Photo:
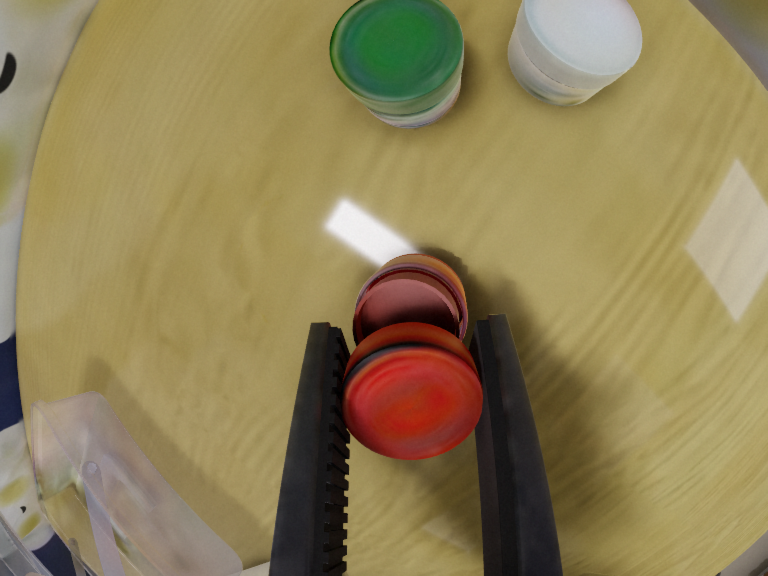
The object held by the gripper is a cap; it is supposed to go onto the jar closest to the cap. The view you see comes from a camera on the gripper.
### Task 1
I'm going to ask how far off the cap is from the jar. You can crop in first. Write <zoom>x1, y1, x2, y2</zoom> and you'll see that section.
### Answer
<zoom>260, 160, 580, 480</zoom>
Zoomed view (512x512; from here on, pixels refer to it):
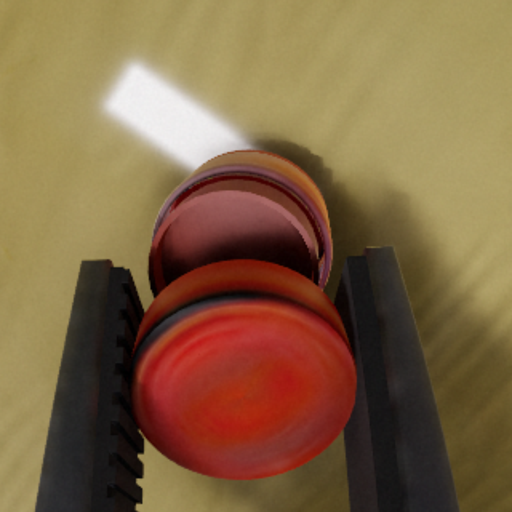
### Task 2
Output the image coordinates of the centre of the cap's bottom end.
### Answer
(241, 356)
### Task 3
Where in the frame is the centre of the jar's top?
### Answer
(232, 275)
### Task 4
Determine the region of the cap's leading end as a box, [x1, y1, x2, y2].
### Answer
[136, 258, 345, 436]
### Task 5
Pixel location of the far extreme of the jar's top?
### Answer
(211, 349)
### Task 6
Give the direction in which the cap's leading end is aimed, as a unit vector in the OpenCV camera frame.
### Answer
[0.05, -0.28, 0.96]
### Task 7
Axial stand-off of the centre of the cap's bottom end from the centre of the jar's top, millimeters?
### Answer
5 mm
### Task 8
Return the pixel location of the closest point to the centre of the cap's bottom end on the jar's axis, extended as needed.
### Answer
(228, 287)
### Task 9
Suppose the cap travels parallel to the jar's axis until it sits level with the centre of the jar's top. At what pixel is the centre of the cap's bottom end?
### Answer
(244, 342)
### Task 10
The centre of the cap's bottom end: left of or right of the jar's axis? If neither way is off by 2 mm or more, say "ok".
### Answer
right
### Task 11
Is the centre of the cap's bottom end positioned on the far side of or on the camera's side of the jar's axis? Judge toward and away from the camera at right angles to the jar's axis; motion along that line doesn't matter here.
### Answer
far side
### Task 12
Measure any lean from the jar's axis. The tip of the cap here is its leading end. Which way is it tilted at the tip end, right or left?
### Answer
left
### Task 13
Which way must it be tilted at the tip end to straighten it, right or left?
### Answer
right
